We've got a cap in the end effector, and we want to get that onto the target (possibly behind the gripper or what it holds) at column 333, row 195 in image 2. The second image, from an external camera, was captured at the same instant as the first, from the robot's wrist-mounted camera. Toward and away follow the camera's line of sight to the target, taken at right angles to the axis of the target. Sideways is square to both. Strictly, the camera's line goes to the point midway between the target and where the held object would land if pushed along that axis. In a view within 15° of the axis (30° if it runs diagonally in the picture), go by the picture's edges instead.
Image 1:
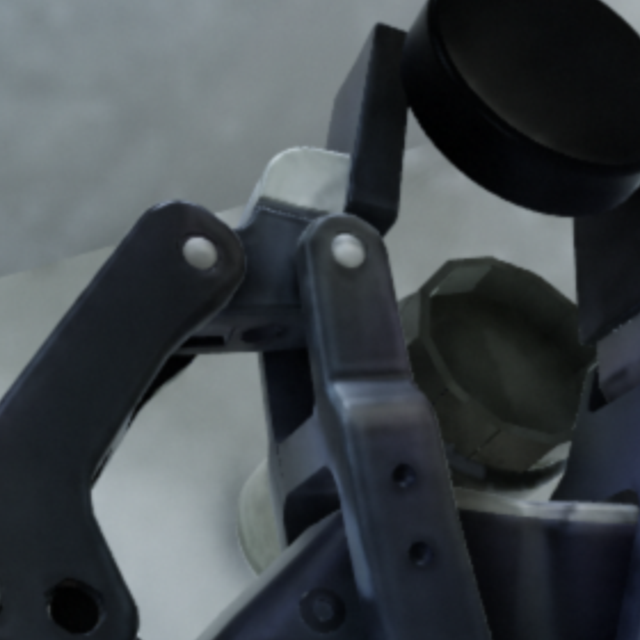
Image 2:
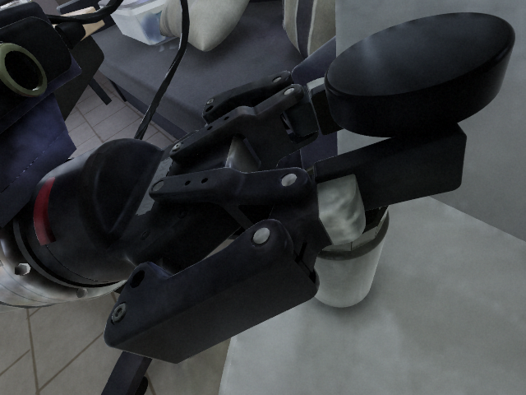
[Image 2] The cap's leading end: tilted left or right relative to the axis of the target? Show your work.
Leading end at (403,91)
10 mm back along its center line: (404,58)
If it were straight, that would be at (410,58)
The difference has a component of 6.5 px left
At about 4.03 px/mm, that's 6.5 / 4.03 = 1.6 mm
Its rear end leans asin(1.6 / 10) = 9° that way, so its leading end points right
=> right
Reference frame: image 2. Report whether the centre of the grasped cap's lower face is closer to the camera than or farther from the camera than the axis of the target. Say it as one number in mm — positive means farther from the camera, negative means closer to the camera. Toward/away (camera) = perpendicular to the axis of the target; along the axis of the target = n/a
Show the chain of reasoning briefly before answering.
Image 2: leading end at (403,91), target at (333,195)
Image 1: leading end at (525,103), target at (522,346)
Let g be the gap along the axis, d the offset away from image 2's camera, and s the offset to the right in image 2
s ≈ 19.3 mm
In image 2 it looks 32.0 mm out along the axis: 0.59 g + 0.79 d - 0.13 s = 32.0
In image 1 it looks 28.9 mm out along the axis: 0.76 g - 0.28 d + 0.58 s = 28.9
Solving: g = 30.9 mm, d = 20.6 mm
=> 20.6
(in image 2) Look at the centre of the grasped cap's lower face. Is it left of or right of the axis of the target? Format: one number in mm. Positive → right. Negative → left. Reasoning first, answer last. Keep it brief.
Leading end at (403,91), target at (333,195)
Gap along the axis ≈ 30.7 mm
Pushed straight on, it lands at (388,160)
Its miss has a component of 51.4 px right
Scale that way ≈ 2.66 px/mm
Offset = 51.4 / 2.66 = 19.3 mm
=> 19.3
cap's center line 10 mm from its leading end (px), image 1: (555,63)
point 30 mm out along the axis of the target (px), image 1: (627,236)
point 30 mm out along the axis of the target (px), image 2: (331,136)
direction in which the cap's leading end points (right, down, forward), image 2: [0.38, 0.63, 0.68]
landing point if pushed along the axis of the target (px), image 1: (435,221)
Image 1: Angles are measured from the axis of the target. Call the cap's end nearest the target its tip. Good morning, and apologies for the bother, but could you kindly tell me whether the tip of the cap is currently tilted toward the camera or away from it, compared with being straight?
Away
